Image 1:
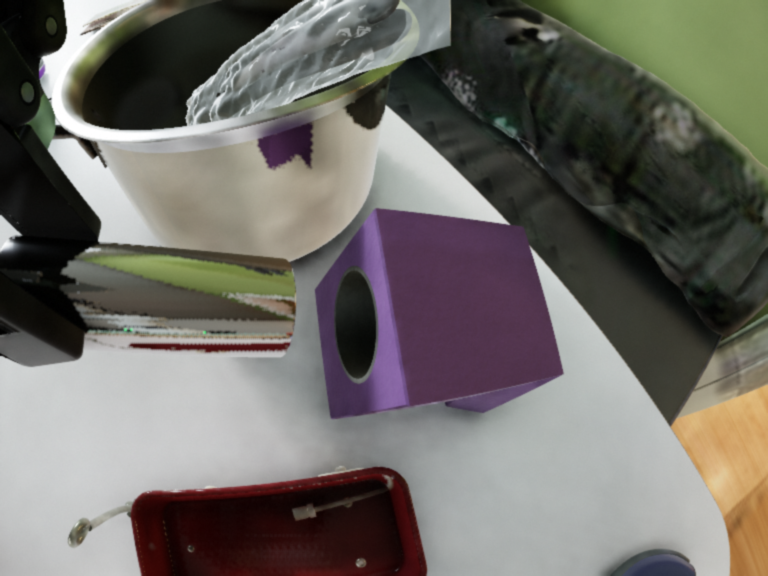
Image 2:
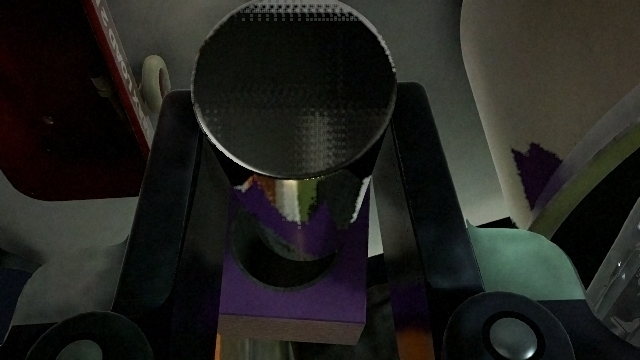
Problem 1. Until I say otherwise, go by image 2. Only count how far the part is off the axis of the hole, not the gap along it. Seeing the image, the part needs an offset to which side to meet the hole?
The left
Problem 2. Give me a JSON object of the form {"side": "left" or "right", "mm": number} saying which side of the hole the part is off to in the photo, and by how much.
{"side": "right", "mm": 6}
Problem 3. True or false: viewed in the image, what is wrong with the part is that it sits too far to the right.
True
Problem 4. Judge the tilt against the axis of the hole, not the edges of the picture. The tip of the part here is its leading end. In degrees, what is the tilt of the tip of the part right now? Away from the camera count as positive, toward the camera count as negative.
+7°
